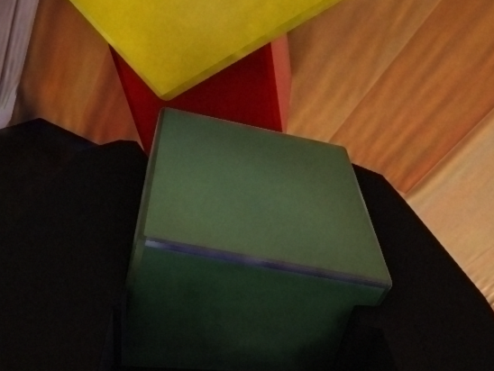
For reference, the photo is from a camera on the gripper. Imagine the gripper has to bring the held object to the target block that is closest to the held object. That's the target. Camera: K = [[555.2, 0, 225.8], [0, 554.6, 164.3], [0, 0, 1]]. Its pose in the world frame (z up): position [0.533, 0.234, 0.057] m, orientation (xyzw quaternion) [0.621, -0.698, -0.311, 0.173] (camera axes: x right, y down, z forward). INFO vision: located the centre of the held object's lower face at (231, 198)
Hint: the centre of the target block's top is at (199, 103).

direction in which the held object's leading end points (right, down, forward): [-0.01, -0.58, 0.81]
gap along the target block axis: 22.6 mm
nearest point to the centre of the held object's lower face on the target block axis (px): (174, 182)
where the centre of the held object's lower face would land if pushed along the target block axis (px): (247, 118)

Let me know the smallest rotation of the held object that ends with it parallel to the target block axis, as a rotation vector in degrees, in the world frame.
[-10, -4, 0]

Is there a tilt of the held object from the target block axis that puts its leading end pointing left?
yes

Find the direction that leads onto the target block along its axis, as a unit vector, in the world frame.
[0.00, 0.00, -1.00]

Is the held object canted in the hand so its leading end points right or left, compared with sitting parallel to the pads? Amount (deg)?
0°

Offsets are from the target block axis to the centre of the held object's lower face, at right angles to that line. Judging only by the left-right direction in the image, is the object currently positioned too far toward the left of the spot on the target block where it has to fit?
No

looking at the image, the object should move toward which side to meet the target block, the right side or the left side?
the left side

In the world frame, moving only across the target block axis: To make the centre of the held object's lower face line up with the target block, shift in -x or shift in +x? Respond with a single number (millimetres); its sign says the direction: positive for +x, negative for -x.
+4.0

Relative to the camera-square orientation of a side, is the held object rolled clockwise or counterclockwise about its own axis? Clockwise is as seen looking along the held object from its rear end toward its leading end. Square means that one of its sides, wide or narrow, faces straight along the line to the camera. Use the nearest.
clockwise

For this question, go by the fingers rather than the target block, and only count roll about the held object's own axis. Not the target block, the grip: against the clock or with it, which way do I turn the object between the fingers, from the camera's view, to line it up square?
against

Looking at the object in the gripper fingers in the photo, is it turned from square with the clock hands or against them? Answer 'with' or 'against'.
with

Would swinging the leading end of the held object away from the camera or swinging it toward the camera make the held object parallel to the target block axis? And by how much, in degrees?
toward, 7°

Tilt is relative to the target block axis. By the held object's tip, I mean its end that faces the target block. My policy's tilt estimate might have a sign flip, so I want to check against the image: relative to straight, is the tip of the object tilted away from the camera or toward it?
The tip is tilted away from the camera.

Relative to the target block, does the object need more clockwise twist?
No.

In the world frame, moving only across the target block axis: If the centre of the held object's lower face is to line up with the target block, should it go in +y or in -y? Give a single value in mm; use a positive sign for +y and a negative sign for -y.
+8.8
